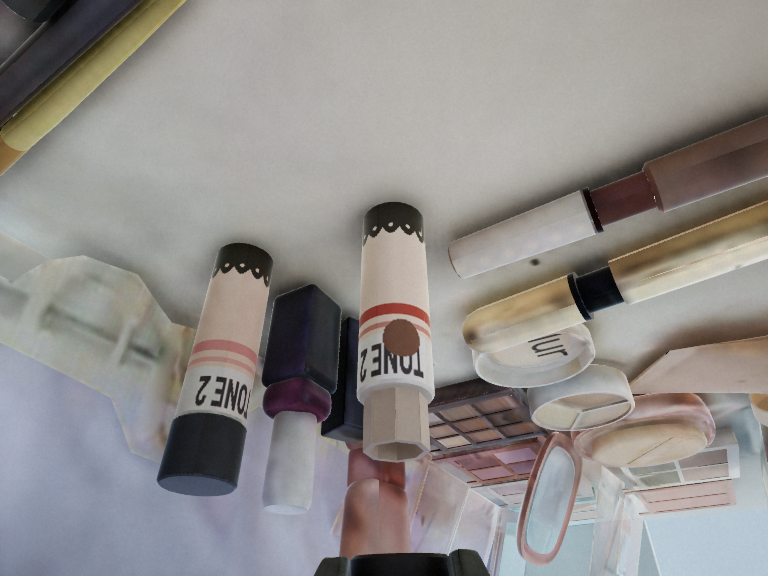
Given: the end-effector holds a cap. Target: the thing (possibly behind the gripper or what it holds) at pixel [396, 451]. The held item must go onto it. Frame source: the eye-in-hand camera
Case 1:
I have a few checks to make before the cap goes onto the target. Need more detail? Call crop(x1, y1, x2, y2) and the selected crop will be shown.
crop(260, 356, 480, 576)
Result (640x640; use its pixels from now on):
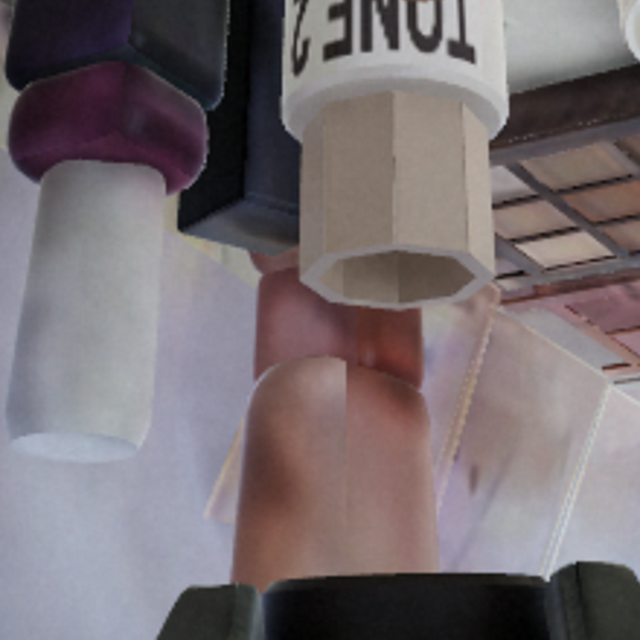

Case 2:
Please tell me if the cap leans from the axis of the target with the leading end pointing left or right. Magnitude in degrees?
left, 0.9°

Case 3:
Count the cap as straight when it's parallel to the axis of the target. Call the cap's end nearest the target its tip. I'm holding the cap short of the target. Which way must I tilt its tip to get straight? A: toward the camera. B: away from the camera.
B

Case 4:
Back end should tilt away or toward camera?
toward

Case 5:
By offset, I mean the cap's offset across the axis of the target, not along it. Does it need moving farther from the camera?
Yes.

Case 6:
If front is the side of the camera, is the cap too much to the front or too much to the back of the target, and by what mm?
Too much to the front, 3.1 mm.
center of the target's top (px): (397, 278)
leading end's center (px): (406, 580)
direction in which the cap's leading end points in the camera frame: [-0.02, -0.86, 0.51]
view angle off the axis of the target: 71.3°
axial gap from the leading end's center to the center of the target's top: 21.6 mm
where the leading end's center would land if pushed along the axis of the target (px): (401, 264)
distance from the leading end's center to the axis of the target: 3.2 mm
